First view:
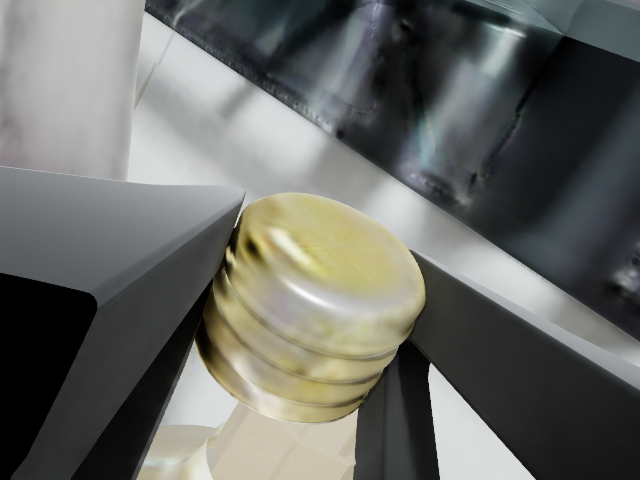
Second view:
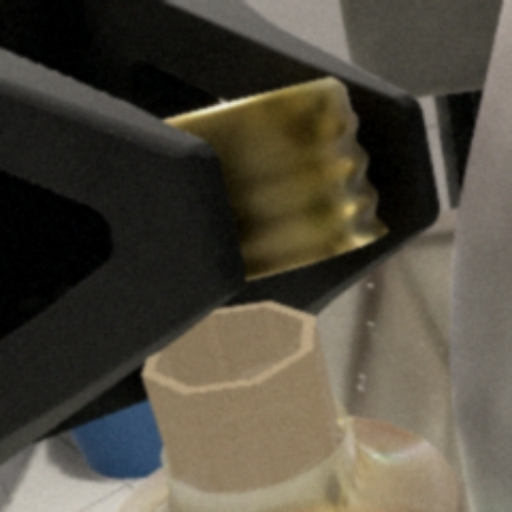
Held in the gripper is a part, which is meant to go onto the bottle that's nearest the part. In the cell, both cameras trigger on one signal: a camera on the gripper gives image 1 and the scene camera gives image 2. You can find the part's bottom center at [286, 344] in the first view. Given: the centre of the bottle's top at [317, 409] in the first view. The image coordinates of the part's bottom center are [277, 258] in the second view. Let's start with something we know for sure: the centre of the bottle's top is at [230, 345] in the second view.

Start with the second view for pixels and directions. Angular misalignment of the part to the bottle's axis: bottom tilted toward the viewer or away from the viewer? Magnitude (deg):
toward, 18°
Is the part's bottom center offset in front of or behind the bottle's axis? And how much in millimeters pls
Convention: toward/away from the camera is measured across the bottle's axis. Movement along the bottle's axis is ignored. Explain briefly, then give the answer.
The second view: bottom at [277, 258], bottle at [230, 345]
The first view: bottom at [286, 344], bottle at [317, 409]
Let g be the gap along the axis, d the offset away from the second view's camera, and s the offset to the right in the second view
s ≈ 7.6 mm
In the second view it looks 8.3 mm out along the axis: 0.89 g + 0.46 d - 0.01 s = 8.3
In the first view it looks 4.7 mm out along the axis: 0.89 g - 0.45 d + 0.1 s = 4.7
Solving: g = 6.9 mm, d = 4.9 mm
Answer: behind, 4.9 mm
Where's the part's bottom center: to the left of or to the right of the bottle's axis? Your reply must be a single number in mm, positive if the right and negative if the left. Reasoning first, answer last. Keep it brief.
Bottom at [277, 258], bottle at [230, 345]
Gap along the axis ≈ 6.9 mm
Pushed straight on, it lands at [290, 311]
Its miss has a component of 65.9 px to the right
Scale that way ≈ 8.62 px/mm
Offset = 65.9 / 8.62 = 7.6 mm
Answer: 7.6
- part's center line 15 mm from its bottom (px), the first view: [327, 263]
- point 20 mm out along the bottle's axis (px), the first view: [390, 298]
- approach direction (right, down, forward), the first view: [-0.50, 0.83, 0.23]
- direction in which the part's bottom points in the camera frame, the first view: [-0.38, 0.78, 0.50]
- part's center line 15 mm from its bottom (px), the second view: [241, 128]
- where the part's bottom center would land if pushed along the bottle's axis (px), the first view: [262, 382]
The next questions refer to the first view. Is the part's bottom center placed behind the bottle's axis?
no
